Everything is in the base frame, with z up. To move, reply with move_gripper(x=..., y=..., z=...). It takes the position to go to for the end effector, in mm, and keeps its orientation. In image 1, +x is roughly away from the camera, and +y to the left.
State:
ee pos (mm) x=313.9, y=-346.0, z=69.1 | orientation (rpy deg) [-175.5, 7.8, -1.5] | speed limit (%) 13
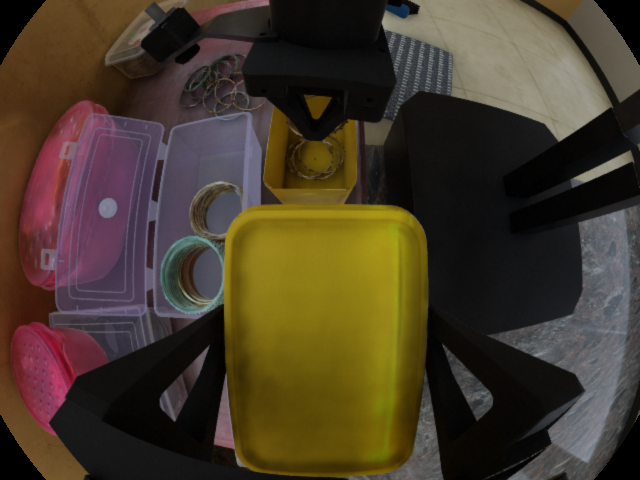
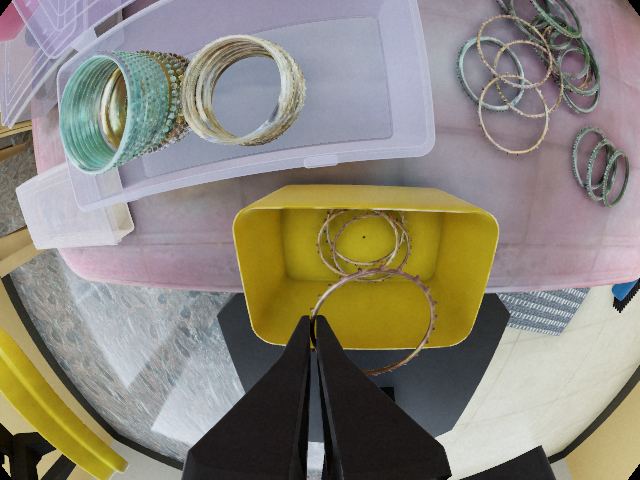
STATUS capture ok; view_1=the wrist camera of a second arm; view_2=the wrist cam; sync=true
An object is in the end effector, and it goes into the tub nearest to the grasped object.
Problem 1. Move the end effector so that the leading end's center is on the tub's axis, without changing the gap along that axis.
move_gripper(x=311.6, y=-340.3, z=69.1)
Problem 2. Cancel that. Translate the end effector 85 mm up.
move_gripper(x=313.9, y=-346.0, z=154.1)
